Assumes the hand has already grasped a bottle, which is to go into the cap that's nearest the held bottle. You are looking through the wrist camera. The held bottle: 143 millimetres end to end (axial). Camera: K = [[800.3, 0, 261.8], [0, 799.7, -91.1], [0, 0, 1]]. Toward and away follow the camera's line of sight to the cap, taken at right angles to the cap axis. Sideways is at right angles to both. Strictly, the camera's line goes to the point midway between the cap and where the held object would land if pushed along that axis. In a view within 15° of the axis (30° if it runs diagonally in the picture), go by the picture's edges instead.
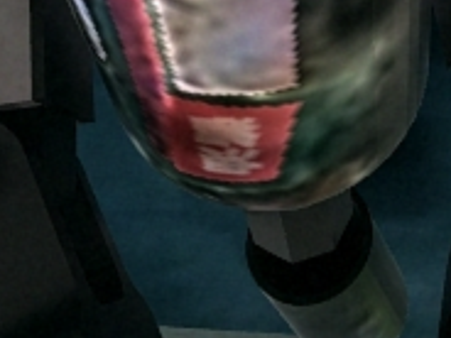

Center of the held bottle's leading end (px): (297, 208)
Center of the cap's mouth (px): (307, 237)
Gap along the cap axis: 0.0055 m
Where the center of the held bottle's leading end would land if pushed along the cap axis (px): (305, 221)
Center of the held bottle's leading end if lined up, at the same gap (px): (299, 224)
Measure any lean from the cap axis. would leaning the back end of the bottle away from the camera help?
yes
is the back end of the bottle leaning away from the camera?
no
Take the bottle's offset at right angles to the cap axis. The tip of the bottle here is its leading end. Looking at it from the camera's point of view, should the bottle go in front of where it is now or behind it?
front
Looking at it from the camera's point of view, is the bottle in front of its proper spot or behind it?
behind
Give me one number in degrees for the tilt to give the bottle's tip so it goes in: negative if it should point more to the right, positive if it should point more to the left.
-10°
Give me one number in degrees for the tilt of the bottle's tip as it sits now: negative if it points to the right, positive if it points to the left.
+10°
